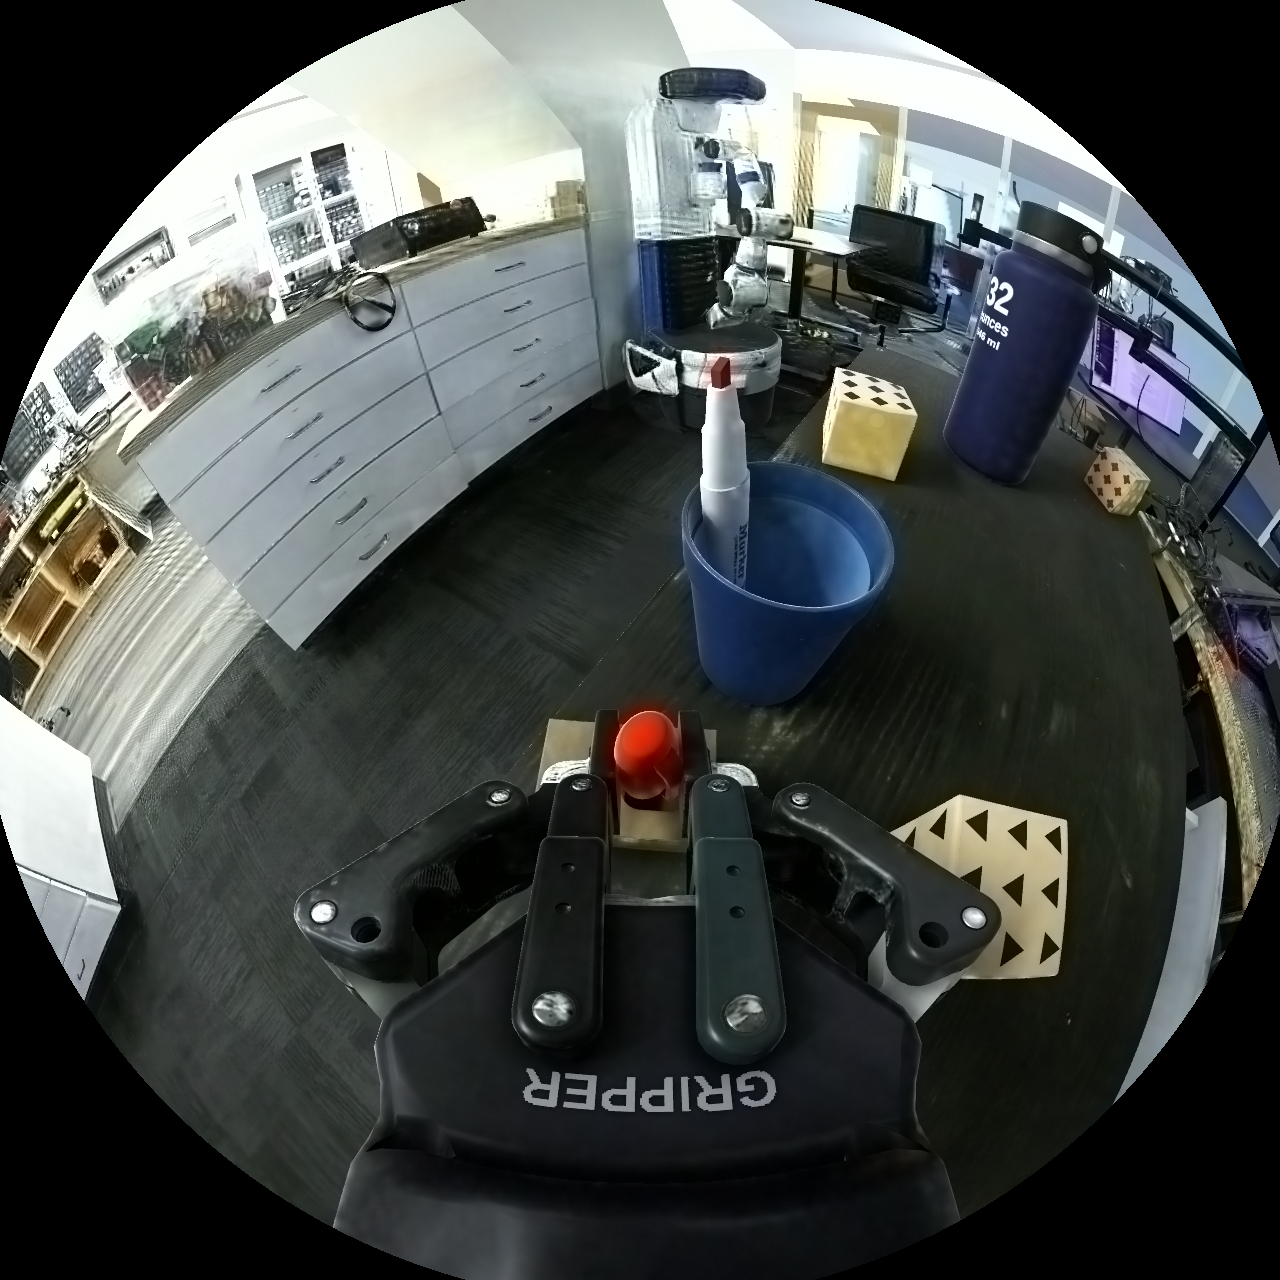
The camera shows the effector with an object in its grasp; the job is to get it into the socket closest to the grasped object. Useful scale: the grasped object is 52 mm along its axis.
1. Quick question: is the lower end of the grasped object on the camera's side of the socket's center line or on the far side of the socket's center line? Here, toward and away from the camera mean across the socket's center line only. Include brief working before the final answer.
Bottom at (653, 775), socket at (654, 783)
Gap along the axis ≈ 2.6 mm
Pushed straight in, it lands at (653, 778)
Its miss has a component of 5.6 px away from the camera
Scale that way ≈ 2.72 px/mm
Offset = 5.6 / 2.72 = 2.1 mm
So: far side
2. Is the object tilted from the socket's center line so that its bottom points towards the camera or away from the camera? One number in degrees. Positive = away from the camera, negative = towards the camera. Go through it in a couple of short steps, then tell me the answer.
Bottom at (653, 775)
50 mm back along its center line: (648, 738)
If it were straight, that would be at (646, 718)
The difference has a component of 19.9 px towards the camera
At about 3.78 px/mm, that's 19.9 / 3.78 = 5.3 mm
Its upper end leans asin(5.3 / 50) = 6° that way, so its bottom points away from the camera
So: 6
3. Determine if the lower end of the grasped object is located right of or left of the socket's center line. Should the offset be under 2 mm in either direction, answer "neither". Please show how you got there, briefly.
Bottom at (653, 775), socket at (654, 783)
Gap along the axis ≈ 2.6 mm
Pushed straight in, it lands at (653, 778)
Its miss has a component of 0.0 px right
Scale that way ≈ 2.87 px/mm
Offset = 0.0 / 2.87 = 0.0 mm
So: neither
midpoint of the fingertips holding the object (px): (649, 736)
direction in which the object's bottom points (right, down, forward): [0.05, 0.46, 0.89]
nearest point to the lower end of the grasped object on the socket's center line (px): (654, 781)
